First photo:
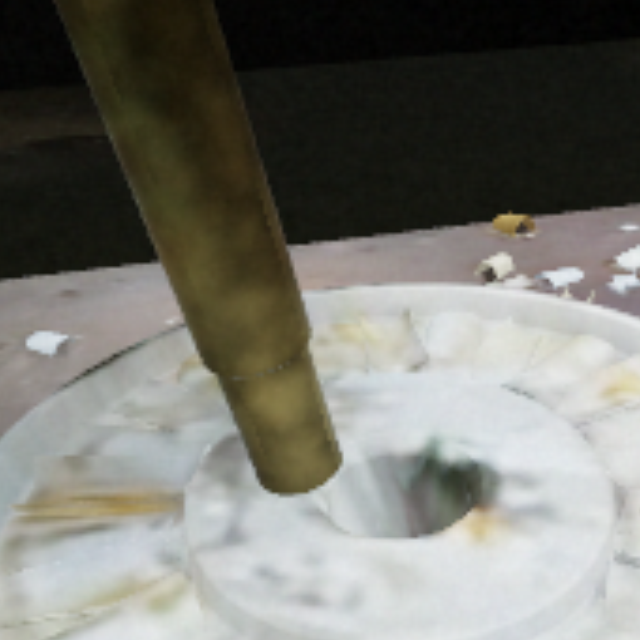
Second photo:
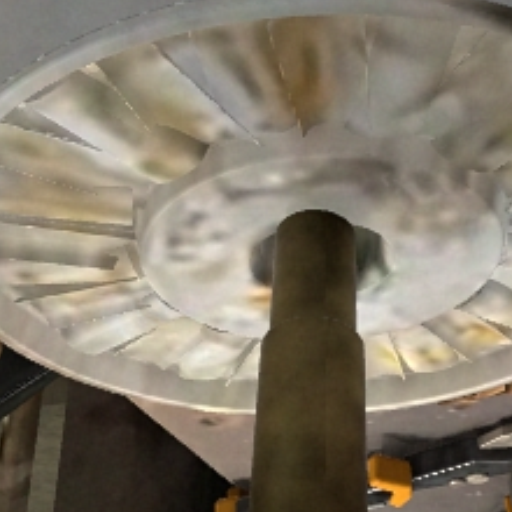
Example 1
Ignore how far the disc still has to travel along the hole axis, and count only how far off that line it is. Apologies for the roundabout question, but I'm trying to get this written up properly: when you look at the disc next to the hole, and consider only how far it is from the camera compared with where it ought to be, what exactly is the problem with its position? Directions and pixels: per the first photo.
It's too far from the camera

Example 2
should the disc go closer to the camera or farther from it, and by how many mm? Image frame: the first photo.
closer to the camera, 1 mm

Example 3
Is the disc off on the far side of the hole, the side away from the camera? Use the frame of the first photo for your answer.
Yes

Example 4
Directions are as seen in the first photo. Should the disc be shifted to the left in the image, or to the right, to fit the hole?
It should be shifted to the right.

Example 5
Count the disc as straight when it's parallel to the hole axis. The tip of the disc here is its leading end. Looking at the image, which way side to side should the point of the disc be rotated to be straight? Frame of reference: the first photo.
Left

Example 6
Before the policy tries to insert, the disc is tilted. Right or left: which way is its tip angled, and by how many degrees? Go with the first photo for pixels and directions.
Right, 10 degrees
